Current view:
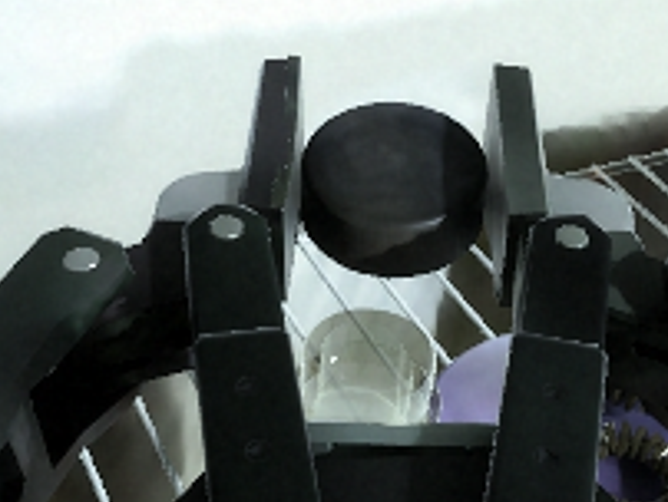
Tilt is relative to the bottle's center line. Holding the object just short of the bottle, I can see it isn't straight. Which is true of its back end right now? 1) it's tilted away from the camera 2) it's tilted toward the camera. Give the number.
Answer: 2
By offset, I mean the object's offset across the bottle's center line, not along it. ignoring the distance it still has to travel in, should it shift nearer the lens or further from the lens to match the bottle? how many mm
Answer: further from the lens, 2.0 mm
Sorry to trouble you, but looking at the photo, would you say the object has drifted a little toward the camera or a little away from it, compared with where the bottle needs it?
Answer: toward
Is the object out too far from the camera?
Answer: No
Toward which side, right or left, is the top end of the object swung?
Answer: left
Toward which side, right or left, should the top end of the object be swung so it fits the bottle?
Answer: right
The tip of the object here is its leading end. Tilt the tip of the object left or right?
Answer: Left
